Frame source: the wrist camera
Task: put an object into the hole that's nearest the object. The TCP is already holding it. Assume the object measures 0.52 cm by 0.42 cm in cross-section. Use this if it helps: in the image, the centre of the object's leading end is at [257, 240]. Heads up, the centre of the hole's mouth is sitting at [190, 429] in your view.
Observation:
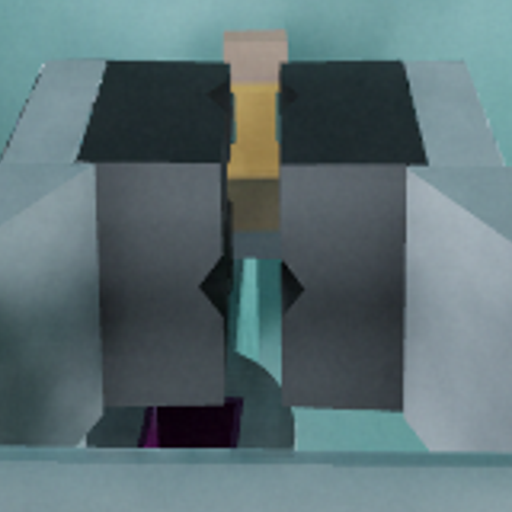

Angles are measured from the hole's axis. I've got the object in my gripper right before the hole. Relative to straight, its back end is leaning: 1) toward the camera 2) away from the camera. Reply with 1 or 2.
2
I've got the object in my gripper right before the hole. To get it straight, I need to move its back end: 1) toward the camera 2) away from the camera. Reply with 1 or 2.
1
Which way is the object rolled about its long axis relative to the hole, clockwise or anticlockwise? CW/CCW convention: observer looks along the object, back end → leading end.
anticlockwise
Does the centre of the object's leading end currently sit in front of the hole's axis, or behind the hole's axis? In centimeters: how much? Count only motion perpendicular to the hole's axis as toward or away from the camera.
behind, 0.64 cm
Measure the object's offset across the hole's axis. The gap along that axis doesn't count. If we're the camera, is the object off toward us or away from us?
away from us
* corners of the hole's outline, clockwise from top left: [156, 396], [235, 402], [227, 465], [142, 458]
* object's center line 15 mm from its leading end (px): [255, 66]
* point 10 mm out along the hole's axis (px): [186, 322]
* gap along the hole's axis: 1.15 cm
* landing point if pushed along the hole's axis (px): [259, 357]
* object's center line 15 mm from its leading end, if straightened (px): [255, 75]
